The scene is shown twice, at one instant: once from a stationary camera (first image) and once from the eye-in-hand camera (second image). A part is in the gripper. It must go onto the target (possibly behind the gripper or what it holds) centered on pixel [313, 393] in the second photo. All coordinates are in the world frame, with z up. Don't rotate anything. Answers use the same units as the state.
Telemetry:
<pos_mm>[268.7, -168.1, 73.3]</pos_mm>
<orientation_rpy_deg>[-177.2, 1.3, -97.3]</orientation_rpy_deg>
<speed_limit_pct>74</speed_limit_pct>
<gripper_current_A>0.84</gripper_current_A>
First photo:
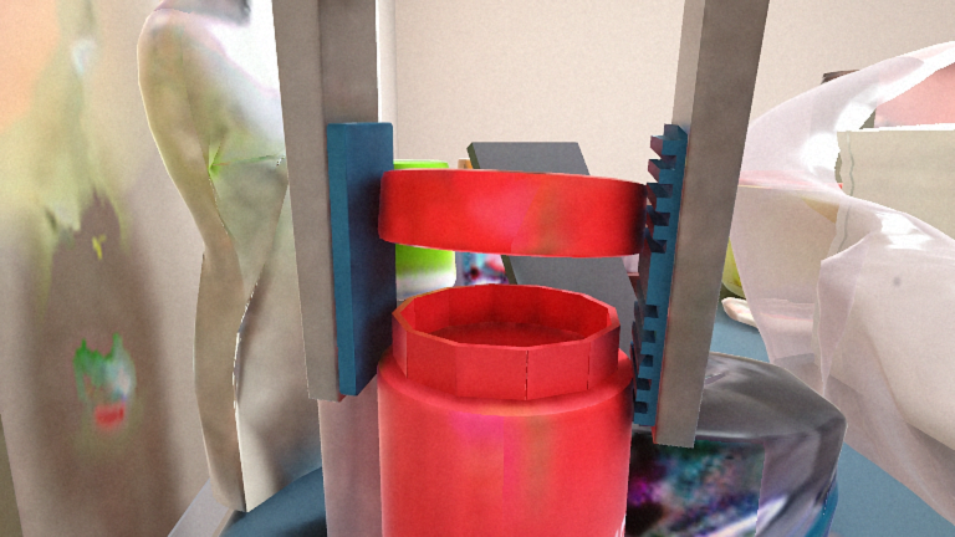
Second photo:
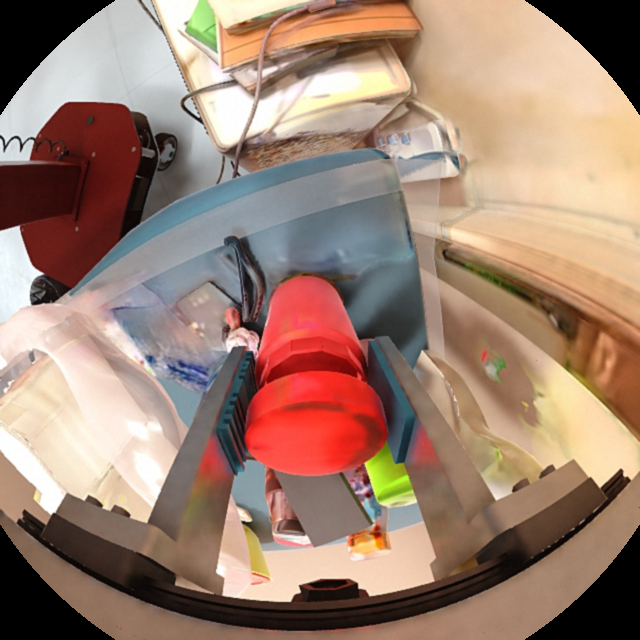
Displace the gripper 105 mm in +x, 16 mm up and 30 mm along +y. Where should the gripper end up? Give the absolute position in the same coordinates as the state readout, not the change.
[373.7, -138.1, 89.3]
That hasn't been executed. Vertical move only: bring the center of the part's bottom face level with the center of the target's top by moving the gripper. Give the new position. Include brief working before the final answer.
Now at [268.7, -168.1, 73.3]
Move by [0.0, 0.0, -12.0]
x: 268.7 + 0.0 = 268.7
y: -168.1 + 0.0 = -168.1
z: 73.3 - 12.0 = 61.3
Final answer: [268.7, -168.1, 61.3]
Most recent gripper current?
0.84 A
